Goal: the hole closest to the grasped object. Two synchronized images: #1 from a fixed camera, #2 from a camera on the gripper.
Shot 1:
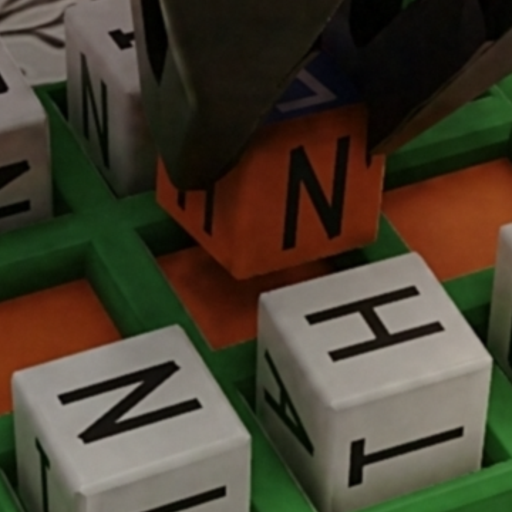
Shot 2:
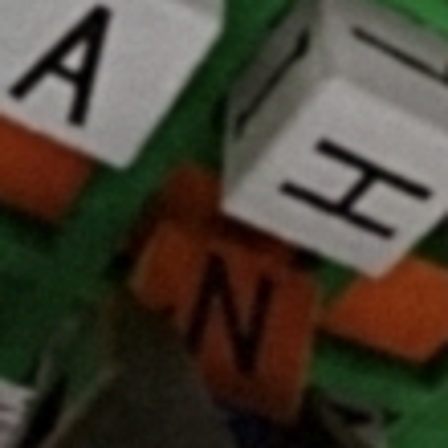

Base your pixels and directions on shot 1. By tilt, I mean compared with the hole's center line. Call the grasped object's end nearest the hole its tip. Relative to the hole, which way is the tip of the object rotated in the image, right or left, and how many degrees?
Left, 3 degrees
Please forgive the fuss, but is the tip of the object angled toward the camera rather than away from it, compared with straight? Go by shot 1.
Yes
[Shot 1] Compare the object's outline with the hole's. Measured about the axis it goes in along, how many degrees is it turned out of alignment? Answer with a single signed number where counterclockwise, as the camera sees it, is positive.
+6 degrees
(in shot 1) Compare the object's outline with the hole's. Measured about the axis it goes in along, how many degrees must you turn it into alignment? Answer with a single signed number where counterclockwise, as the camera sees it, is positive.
-6 degrees
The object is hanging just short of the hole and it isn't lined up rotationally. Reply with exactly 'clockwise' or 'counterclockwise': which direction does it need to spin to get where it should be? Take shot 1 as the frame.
clockwise
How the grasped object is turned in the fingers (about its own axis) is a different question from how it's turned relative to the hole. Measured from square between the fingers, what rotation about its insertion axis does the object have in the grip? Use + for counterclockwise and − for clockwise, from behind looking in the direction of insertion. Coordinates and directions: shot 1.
13°
